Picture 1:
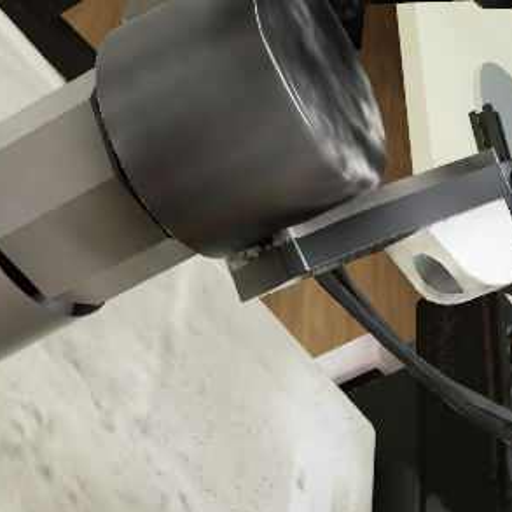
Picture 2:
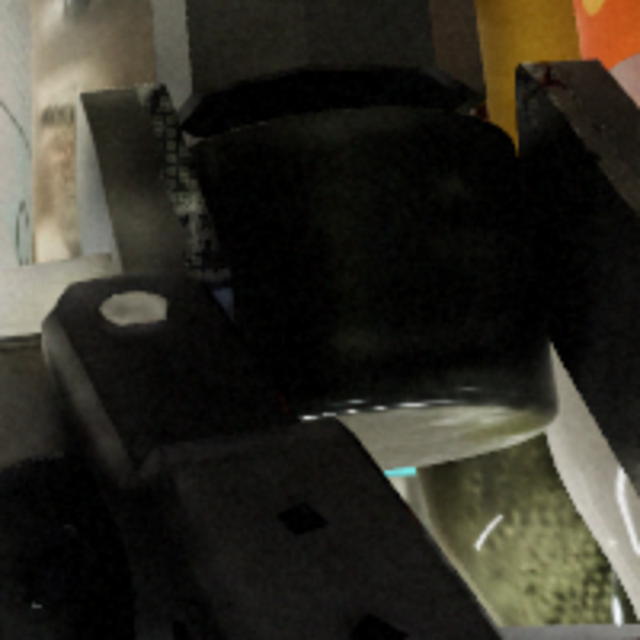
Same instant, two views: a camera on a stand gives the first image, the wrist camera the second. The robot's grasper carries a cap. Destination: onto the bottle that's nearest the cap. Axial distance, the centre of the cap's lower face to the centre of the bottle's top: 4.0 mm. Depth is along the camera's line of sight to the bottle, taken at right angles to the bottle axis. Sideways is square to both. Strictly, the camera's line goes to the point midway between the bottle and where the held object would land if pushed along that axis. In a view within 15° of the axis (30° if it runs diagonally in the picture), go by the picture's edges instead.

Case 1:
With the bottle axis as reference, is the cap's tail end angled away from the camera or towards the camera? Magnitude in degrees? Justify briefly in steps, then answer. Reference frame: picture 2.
If it were straight, the cap would be seen about 75° from end-on
It's seen about 73° from end-on
Its tail end leans 75 - 73 = 2° towards the camera, so its leading end points away from the camera
So: 2° towards
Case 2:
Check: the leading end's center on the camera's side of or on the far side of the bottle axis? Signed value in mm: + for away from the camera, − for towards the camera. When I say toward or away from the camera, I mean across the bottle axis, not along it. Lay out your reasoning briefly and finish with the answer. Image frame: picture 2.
Picture 2: leading end at (326, 169), bottle at (321, 114)
Picture 1: leading end at (173, 145), bottle at (161, 154)
Let g be the gap along the axis, d the offset away from picture 2's camera, and s the offset to the right in picture 2
s ≈ -0.1 mm
In picture 2 it looks 4.9 mm out along the axis: 0.96 g + 0.29 d = 4.9
In picture 1 it looks 2.0 mm out along the axis: 0.89 g - 0.45 d - 0.03 s = 2.0
Solving: g = 4.0 mm, d = 3.5 mm
So: 3.5
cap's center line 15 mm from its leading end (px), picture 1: (268, 99)
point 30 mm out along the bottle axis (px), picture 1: (344, 55)
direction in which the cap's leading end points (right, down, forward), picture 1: [-0.89, 0.36, 0.27]
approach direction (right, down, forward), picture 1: [-0.87, 0.39, 0.30]
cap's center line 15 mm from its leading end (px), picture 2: (351, 335)
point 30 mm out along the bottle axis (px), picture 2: (357, 460)
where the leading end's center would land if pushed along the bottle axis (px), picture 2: (321, 126)
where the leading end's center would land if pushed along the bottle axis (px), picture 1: (149, 158)
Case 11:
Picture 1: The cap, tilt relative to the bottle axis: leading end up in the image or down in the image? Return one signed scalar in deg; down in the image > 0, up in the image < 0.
-3
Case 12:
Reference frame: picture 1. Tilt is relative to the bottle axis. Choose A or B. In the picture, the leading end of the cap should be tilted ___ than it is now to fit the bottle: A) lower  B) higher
A
